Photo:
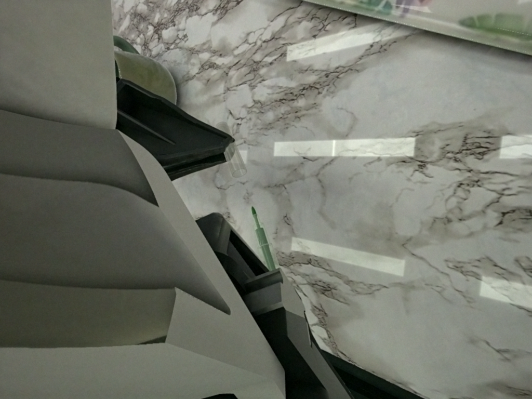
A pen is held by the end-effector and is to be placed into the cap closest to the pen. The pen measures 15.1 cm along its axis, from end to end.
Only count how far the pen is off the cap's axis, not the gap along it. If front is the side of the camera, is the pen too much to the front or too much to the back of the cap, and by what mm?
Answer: Too much to the back, 6 mm.
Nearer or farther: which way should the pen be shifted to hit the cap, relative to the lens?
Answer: Nearer
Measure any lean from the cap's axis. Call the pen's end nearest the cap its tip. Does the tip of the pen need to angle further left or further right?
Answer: Further left
